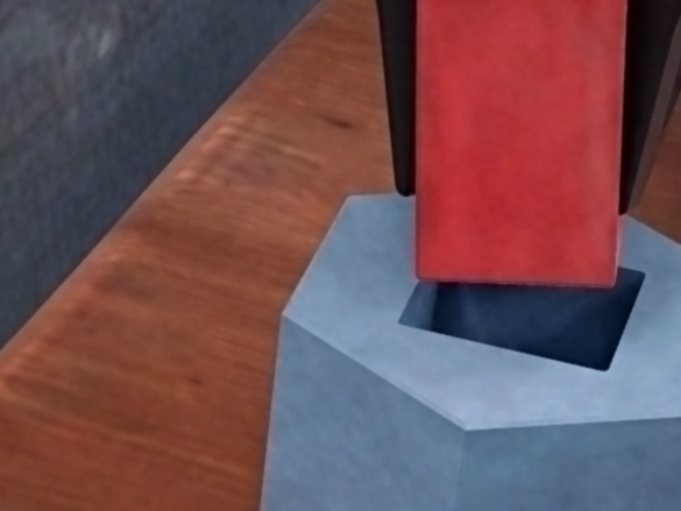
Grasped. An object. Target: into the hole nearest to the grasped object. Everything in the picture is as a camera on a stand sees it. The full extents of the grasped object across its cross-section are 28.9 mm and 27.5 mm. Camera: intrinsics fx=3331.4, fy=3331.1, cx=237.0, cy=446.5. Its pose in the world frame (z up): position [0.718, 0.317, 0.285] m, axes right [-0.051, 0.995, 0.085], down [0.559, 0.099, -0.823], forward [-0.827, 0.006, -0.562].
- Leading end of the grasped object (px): (521, 251)
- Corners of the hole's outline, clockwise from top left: (445, 227), (646, 272), (607, 372), (396, 323)
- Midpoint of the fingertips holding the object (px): (510, 201)
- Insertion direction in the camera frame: [-0.09, 0.82, 0.56]
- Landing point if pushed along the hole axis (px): (515, 291)
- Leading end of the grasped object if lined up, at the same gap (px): (530, 257)
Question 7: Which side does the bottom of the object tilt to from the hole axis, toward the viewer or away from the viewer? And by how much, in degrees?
9° toward
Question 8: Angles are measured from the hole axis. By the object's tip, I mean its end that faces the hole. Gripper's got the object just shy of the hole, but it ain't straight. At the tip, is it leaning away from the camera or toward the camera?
Toward
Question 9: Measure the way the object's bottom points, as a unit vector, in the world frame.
[0.16, 0.11, -0.98]
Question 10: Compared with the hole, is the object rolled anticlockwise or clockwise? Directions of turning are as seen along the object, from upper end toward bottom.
Anticlockwise
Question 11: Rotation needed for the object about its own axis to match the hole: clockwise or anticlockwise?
Clockwise
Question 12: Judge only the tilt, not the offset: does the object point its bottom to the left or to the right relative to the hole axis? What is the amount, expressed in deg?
7° right
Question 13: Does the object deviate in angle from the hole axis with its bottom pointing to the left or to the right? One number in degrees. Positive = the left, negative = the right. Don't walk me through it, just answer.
-7
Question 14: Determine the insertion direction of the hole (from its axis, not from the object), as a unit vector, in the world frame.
[0.00, 0.00, -1.00]
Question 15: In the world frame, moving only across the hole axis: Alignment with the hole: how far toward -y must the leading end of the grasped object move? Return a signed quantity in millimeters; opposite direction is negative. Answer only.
-1.3
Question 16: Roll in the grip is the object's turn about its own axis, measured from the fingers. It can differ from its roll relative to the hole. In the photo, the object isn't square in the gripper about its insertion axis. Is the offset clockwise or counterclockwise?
Counterclockwise
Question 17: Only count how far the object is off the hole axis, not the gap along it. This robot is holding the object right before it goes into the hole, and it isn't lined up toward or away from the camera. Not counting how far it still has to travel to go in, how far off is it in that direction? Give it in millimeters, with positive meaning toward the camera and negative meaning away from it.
-1.5 mm
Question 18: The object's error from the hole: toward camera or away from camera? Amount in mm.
Away from camera, 1.5 mm.
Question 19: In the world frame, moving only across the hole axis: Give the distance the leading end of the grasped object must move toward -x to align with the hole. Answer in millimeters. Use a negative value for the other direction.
-1.6
